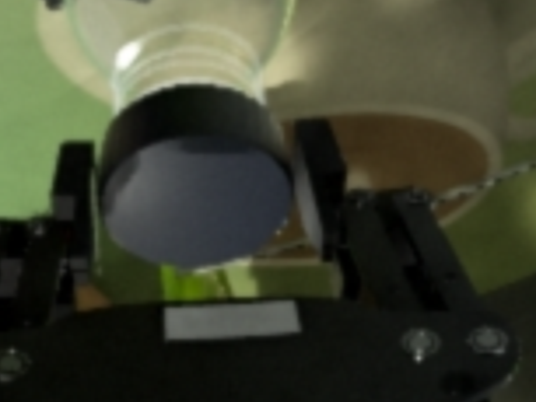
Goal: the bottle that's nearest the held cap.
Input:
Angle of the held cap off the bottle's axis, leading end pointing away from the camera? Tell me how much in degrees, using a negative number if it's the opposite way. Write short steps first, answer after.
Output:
If it were straight, the held cap would be seen about 43° from end-on
It's seen about 39° from end-on
Its rear end leans 43 - 39 = 4° towards the camera, so its leading end points away from the camera
Answer: +4
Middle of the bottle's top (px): [192, 136]
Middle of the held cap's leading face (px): [192, 155]
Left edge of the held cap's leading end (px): [100, 161]
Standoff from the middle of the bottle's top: 6.6 mm
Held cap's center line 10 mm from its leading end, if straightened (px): [195, 185]
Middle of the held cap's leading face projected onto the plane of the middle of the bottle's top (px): [191, 136]
